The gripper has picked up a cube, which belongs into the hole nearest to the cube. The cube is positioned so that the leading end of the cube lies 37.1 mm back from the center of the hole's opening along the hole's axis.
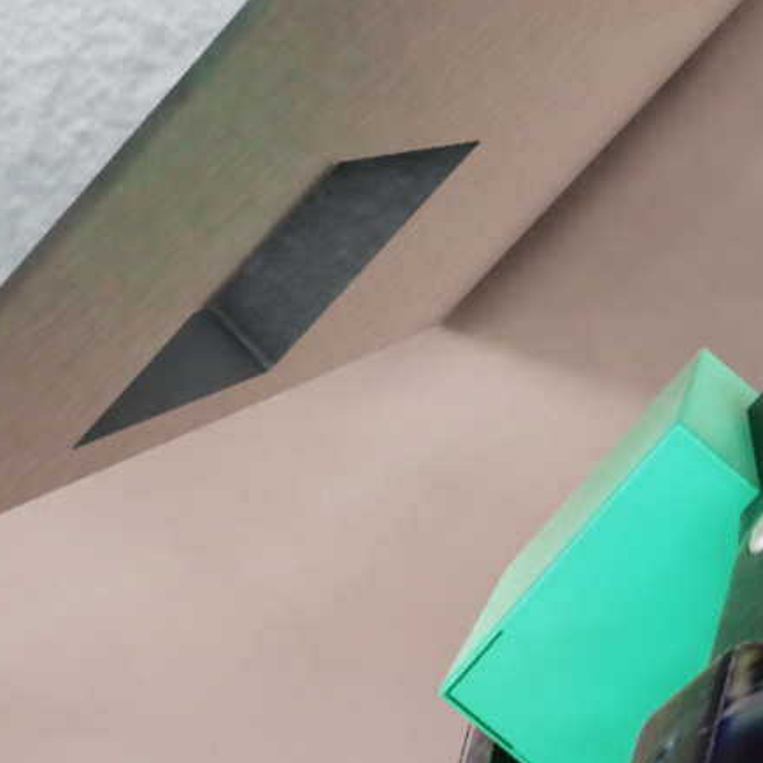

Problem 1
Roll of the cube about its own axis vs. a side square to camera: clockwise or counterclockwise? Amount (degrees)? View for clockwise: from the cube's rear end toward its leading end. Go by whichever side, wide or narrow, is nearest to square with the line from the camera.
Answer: counterclockwise, 18°
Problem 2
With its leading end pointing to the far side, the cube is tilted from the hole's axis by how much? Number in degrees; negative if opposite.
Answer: -6
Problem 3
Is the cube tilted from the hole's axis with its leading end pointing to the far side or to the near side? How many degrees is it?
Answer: near side, 6°
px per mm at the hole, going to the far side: 2.3
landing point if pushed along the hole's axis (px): (336, 253)
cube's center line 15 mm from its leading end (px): (690, 594)
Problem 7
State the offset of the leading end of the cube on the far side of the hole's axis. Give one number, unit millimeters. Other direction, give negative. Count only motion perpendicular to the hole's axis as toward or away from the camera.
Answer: +3.1
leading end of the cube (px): (581, 503)
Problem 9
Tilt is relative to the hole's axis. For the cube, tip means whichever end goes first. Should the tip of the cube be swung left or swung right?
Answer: It should be swung right.
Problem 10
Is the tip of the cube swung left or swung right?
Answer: It's swung left.
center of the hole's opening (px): (294, 281)
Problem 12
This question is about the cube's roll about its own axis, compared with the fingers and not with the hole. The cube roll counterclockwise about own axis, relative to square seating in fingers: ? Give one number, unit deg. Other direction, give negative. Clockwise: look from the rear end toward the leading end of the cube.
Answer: -5
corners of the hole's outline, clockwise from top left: (327, 164), (481, 140), (269, 371), (69, 450)
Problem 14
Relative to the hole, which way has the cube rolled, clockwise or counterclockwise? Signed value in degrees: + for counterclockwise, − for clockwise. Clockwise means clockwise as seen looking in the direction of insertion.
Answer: -6
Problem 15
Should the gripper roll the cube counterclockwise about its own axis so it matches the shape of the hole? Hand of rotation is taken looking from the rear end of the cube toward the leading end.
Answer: yes
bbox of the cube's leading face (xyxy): [434, 344, 703, 695]
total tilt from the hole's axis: 8°
